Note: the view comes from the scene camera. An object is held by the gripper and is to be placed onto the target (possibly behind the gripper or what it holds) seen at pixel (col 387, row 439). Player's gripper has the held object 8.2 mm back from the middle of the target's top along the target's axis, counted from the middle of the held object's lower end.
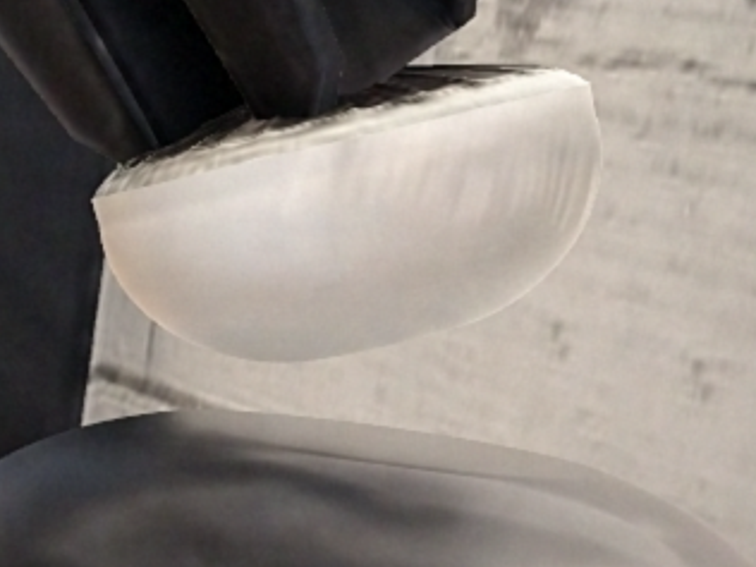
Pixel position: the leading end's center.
(384, 344)
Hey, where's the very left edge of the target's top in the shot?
(140, 404)
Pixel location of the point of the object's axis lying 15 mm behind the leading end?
(347, 178)
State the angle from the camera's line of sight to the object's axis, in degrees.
86.8°
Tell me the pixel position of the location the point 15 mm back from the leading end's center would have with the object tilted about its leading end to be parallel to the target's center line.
(407, 176)
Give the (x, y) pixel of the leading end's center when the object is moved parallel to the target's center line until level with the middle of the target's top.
(371, 436)
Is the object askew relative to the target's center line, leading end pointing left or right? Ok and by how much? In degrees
Right, 20.3°
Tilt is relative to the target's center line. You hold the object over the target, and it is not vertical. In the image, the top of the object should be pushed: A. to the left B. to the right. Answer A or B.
B
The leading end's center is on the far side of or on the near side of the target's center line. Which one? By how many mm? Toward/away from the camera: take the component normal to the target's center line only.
Can't tell exactly from this view: probably between 3 mm to the near side and 9 mm to the far side. I'd look again from closer, or from another side.
